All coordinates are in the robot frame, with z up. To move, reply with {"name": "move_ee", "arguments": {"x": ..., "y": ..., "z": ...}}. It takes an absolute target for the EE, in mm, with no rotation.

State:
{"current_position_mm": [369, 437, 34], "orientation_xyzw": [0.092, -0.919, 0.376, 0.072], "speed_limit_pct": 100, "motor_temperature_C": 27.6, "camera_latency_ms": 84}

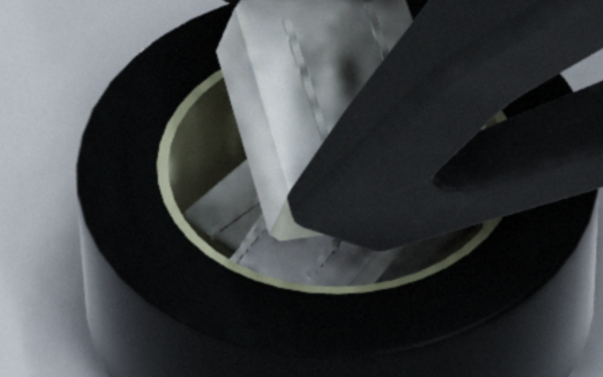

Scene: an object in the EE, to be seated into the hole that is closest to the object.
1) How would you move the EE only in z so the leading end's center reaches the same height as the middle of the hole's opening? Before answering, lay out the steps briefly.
Now at [369, 437, 34]
Move by [0, 0, -9]
x: 369 + 0 = 369
y: 437 + 0 = 437
z: 34 - 9 = 25
Answer: {"name": "move_ee", "arguments": {"x": 369, "y": 437, "z": 25}}
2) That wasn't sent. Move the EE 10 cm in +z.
{"name": "move_ee", "arguments": {"x": 369, "y": 437, "z": 134}}
